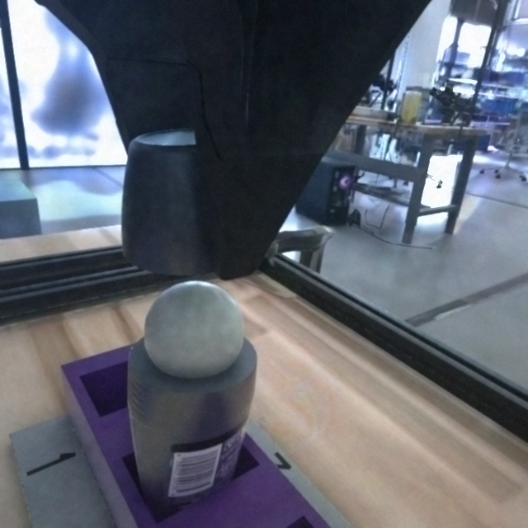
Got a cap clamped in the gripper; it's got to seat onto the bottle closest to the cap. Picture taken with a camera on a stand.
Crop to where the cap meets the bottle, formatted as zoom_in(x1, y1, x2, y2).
zoom_in(20, 80, 270, 330)
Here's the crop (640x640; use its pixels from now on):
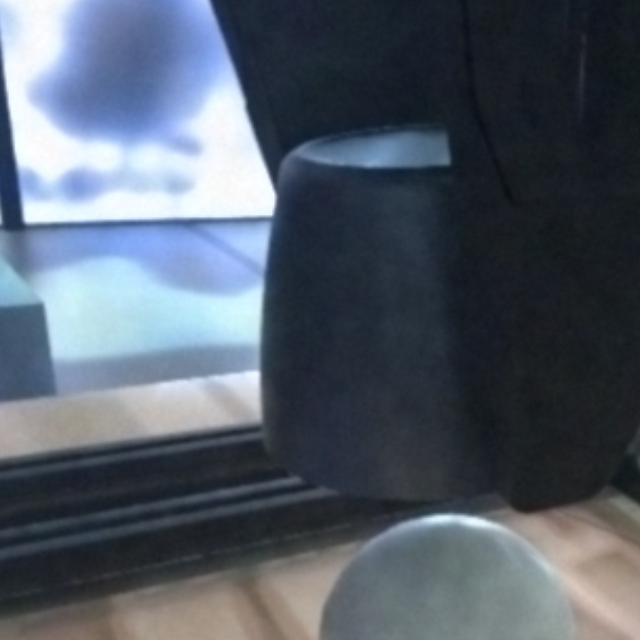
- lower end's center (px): (460, 413)
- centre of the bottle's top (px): (450, 528)
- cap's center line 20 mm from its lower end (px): (444, 247)
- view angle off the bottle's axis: 64°
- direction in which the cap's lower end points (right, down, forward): [0.02, 0.90, 0.44]
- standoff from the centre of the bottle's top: 16.7 mm
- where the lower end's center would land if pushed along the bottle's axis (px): (458, 538)
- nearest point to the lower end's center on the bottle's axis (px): (451, 405)
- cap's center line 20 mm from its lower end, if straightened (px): (463, 245)
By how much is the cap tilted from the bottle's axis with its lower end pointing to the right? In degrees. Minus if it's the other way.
6
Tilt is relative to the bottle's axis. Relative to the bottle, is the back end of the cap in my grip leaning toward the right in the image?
No
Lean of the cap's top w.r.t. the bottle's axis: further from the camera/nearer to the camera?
nearer
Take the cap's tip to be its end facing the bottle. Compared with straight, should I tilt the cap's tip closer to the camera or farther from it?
Closer to the camera.
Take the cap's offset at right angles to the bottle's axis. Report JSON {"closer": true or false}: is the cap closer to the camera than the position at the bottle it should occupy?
{"closer": true}
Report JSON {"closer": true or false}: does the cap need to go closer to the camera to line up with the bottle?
{"closer": false}
